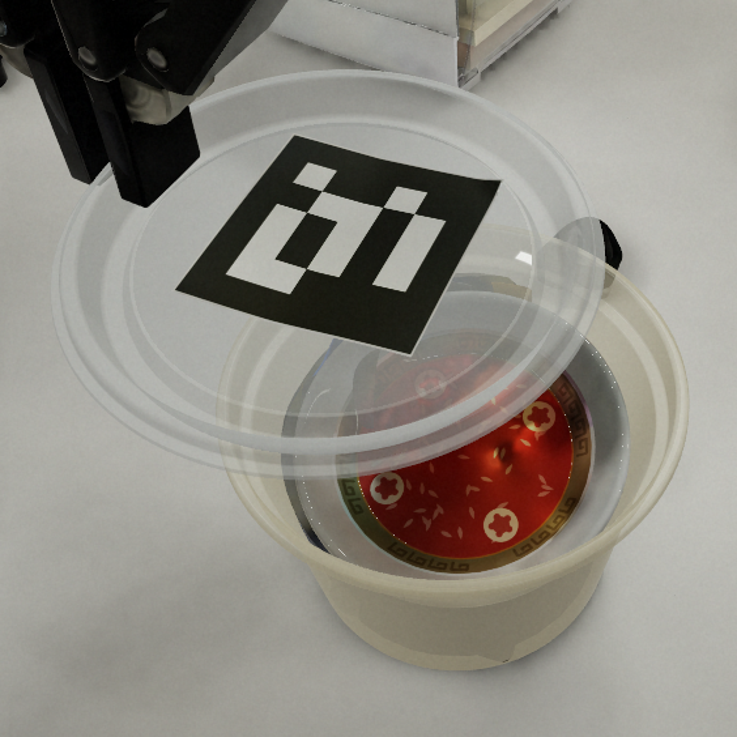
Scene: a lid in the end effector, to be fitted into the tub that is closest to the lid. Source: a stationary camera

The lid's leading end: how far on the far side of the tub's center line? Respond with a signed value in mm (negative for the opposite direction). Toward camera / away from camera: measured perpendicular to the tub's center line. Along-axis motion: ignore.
+13

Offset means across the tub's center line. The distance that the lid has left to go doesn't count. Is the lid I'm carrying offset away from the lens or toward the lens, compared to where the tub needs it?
It's offset away from the lens.

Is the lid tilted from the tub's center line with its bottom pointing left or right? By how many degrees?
left, 1.3 degrees

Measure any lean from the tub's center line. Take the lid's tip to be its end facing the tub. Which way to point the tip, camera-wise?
Toward the camera.

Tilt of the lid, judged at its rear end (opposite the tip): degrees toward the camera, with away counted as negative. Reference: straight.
3.9°

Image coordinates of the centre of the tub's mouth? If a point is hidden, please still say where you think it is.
[453, 375]

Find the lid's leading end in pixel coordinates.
[338, 261]

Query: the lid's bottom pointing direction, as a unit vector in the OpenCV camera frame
[-0.04, 0.64, 0.77]

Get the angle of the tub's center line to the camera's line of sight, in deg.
39.5 degrees

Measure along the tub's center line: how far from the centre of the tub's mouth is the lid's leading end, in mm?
30 mm

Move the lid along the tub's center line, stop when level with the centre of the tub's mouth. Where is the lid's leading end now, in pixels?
[351, 346]

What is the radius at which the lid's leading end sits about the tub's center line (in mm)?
28 mm
